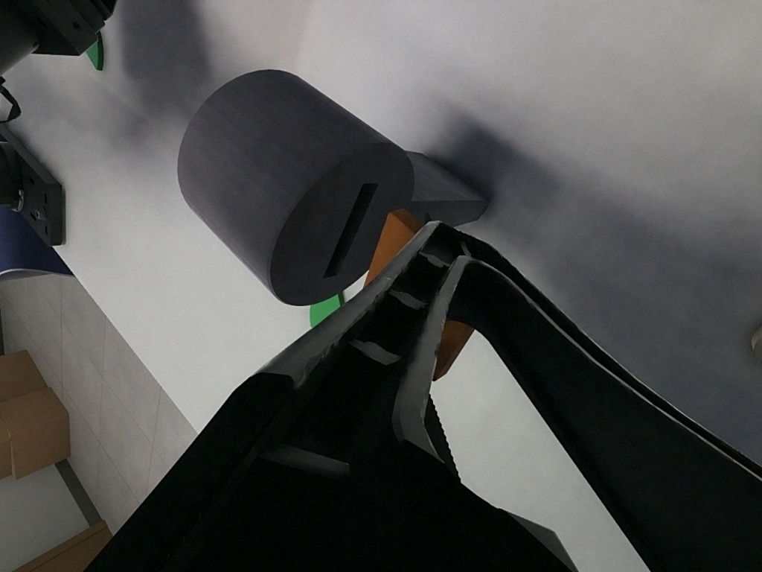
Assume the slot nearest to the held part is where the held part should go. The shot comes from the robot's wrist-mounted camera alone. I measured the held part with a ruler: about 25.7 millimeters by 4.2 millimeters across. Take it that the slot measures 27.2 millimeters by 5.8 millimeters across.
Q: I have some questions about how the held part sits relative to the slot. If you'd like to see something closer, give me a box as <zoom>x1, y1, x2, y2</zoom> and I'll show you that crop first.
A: <zoom>240, 90, 580, 430</zoom>
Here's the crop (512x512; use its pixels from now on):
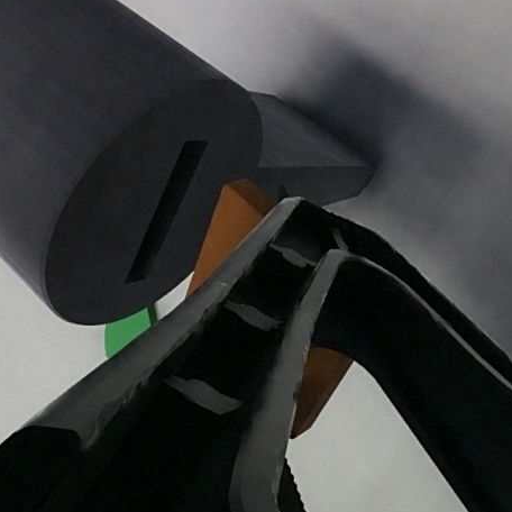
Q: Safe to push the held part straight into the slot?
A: No. Swing the held part's rear end 3° toward the top of the picture and 4° further from the camera, pivoting on its leading end. Twist it 12° clockwise, as seen from its rear end. Move the held part 7 mm further from the camera. Then guide it straight in.
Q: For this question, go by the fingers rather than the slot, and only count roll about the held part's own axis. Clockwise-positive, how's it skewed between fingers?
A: -11°
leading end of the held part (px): [208, 252]
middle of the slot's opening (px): [164, 215]
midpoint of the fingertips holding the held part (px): [266, 321]
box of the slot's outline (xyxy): [123, 140, 209, 284]
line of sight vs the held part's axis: 62°
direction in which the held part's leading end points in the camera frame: [-0.64, -0.64, 0.43]
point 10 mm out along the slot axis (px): [207, 252]
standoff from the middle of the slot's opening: 13 mm
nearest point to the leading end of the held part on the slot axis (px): [222, 265]
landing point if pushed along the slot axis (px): [147, 201]
